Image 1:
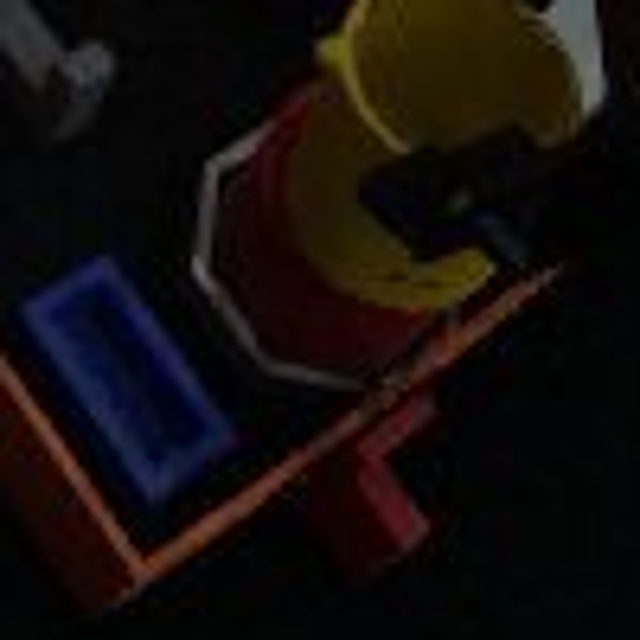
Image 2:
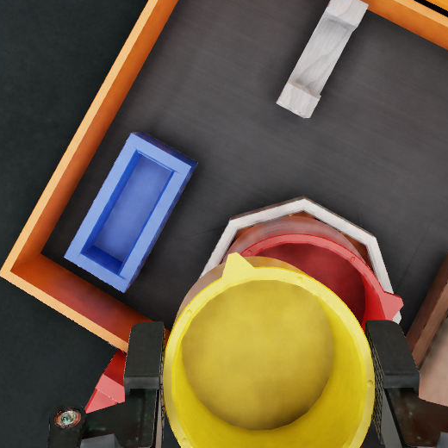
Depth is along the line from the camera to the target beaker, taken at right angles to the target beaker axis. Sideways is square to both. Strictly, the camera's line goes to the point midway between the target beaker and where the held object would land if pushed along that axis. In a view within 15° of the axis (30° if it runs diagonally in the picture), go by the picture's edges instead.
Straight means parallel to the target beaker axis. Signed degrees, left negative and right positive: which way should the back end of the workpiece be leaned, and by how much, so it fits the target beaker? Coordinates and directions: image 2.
-5°

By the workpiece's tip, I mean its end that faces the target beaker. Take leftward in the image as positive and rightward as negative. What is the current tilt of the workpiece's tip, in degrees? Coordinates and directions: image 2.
5°

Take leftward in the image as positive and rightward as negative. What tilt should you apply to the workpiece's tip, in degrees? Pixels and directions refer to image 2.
-5°

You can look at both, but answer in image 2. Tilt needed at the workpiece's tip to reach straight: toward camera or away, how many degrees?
Toward, 7°

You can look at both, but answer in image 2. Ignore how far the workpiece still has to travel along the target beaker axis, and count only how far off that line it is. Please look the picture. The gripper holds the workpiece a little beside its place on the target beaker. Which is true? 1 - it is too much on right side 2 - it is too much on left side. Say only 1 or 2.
2
